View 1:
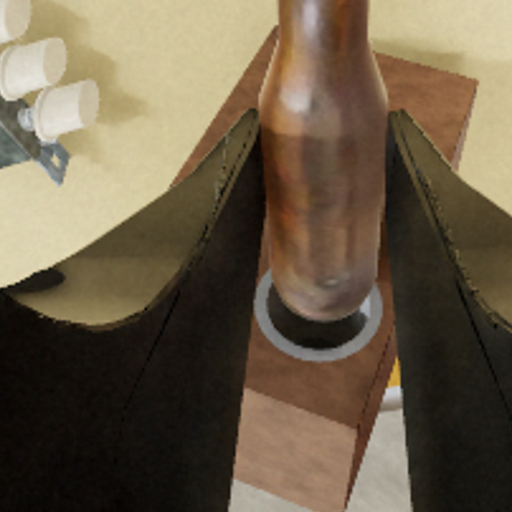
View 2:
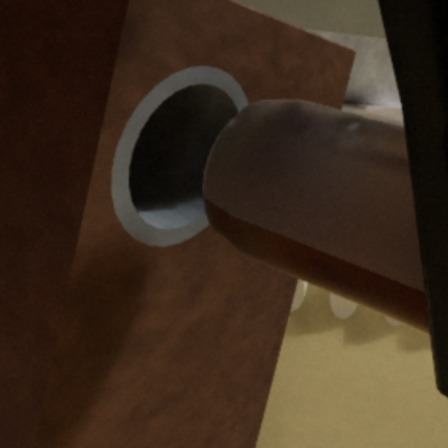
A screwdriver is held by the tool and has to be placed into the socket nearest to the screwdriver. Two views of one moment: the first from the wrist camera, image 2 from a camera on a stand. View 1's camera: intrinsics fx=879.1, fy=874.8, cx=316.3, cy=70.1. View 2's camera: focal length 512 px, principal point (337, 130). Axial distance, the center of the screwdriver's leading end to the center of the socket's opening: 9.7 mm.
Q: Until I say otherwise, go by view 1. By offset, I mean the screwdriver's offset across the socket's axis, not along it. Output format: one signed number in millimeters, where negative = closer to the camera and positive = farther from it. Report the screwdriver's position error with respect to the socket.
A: -2
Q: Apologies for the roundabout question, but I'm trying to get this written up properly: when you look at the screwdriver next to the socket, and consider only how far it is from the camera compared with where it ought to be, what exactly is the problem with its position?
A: It's too close to the camera
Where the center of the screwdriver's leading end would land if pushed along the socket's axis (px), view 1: (321, 312)
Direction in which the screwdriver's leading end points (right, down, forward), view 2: [-0.88, -0.25, 0.40]
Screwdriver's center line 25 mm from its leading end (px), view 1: (323, 204)
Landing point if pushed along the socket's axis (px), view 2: (188, 145)
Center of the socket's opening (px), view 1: (318, 303)
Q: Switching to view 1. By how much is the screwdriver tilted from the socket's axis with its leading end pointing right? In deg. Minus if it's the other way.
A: 3
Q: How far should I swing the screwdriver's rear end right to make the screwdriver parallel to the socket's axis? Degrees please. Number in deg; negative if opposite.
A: 3
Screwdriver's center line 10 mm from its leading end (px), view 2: (306, 187)
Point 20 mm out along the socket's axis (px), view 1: (323, 245)
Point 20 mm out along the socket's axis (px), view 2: (308, 202)
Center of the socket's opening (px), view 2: (192, 157)
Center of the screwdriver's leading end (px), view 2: (241, 165)
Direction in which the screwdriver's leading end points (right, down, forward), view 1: [0.01, 0.75, 0.67]
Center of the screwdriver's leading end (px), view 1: (323, 285)
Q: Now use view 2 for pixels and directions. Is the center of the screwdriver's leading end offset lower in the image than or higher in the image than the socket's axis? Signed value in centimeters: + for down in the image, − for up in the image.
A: -0.1
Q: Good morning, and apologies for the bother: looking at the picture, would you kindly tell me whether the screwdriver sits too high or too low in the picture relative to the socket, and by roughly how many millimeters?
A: Too high, by 1 mm
